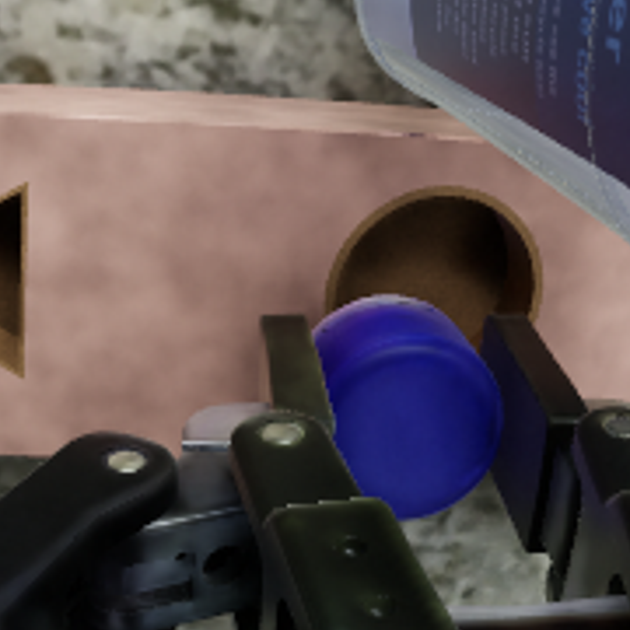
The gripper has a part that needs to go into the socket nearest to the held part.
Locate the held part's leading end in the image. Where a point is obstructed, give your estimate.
(382, 385)
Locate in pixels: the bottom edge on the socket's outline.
(427, 394)
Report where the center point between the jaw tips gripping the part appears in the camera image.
(389, 370)
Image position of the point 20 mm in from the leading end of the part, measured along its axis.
(408, 433)
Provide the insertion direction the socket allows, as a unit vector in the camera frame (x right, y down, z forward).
[-0.07, -0.33, 0.94]
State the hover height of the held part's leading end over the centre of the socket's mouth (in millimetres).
9.5 mm
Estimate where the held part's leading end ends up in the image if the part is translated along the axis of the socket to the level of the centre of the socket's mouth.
(368, 361)
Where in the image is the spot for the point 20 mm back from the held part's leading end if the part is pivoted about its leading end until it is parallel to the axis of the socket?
(416, 443)
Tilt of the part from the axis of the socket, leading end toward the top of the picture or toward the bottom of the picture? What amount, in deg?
down, 5°
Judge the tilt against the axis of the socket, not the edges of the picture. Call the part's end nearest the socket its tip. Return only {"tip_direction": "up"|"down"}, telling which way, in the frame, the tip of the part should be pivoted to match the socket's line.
{"tip_direction": "up"}
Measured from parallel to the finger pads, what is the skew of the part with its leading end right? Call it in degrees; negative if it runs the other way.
-2
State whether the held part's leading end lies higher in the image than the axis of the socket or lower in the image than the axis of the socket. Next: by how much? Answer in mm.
lower, 11.2 mm
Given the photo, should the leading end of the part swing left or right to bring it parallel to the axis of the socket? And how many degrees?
left, 4°
